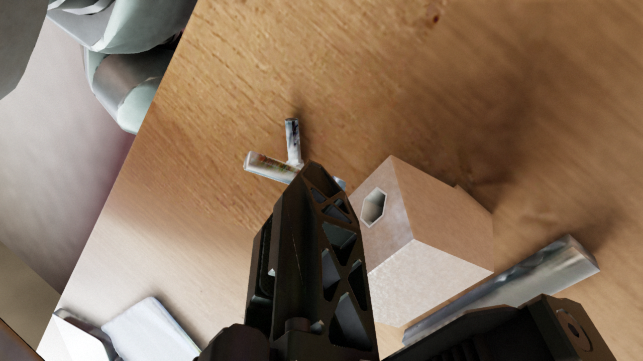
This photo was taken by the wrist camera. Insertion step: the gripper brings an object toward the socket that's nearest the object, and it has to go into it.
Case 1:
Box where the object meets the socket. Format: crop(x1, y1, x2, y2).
crop(240, 70, 440, 270)
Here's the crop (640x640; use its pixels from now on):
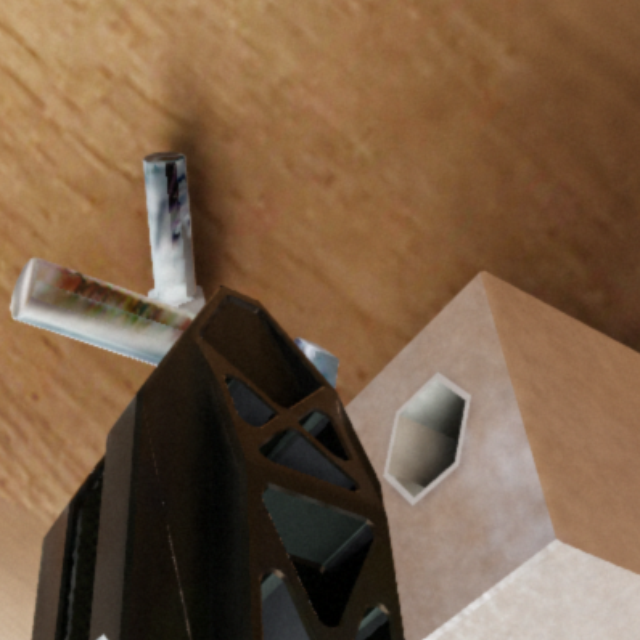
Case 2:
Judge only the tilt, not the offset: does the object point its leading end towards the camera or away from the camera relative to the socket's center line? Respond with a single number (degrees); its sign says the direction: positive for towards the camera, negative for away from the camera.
-5
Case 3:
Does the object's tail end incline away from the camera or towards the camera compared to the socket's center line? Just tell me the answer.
Towards
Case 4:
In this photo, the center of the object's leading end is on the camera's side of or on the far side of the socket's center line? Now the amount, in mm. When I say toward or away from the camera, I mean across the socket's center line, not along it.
2 mm to the camera's side
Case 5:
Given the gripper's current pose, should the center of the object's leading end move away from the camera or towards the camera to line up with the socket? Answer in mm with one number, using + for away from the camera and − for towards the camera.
2
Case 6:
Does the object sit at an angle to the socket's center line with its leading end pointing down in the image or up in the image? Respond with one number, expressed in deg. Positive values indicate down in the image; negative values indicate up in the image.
-4
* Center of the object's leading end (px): [314, 387]
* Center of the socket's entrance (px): [425, 437]
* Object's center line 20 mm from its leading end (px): [182, 341]
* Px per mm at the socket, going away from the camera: 4.0
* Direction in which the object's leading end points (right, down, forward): [0.83, 0.29, 0.48]
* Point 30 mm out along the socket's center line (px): [243, 356]
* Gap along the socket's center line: 20 mm
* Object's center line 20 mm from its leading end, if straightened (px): [181, 328]
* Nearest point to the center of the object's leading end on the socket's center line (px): [308, 385]
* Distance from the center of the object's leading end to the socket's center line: 2 mm
